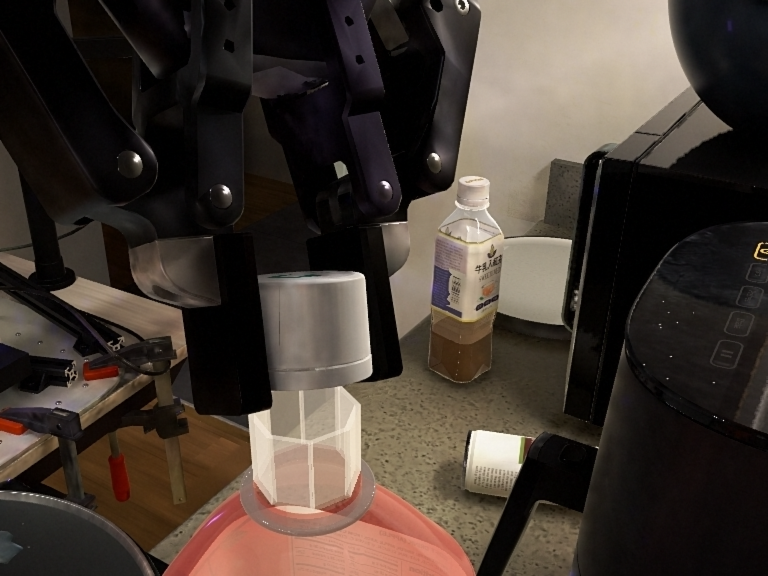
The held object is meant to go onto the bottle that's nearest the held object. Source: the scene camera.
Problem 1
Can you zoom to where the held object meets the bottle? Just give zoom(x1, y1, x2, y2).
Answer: zoom(200, 200, 470, 470)
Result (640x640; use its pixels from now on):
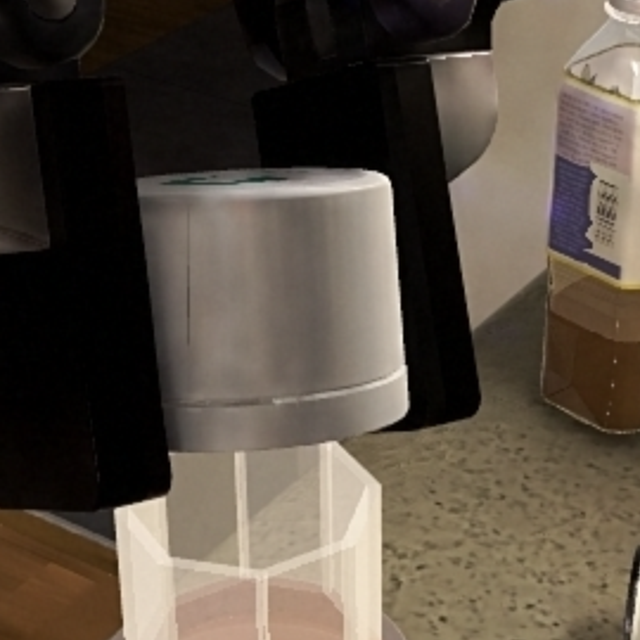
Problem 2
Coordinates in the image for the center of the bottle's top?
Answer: (247, 496)
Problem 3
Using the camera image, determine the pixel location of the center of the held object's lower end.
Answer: (245, 417)
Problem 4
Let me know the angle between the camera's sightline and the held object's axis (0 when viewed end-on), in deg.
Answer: 78.5°
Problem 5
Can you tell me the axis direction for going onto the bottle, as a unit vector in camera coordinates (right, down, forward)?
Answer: [-0.02, 0.89, 0.46]
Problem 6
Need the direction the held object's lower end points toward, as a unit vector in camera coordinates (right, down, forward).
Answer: [0.05, 0.99, 0.10]
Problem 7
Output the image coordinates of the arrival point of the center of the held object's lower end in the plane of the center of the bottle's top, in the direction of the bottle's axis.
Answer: (247, 497)
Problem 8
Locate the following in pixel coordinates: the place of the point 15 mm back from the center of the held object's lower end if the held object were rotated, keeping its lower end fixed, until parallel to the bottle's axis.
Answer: (241, 282)
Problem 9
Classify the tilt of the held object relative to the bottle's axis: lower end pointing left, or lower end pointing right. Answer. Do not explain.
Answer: right
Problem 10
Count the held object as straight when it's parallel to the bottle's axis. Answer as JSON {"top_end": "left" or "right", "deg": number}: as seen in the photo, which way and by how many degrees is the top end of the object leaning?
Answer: {"top_end": "left", "deg": 1.8}
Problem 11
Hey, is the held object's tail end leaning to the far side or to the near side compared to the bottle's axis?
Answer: far side
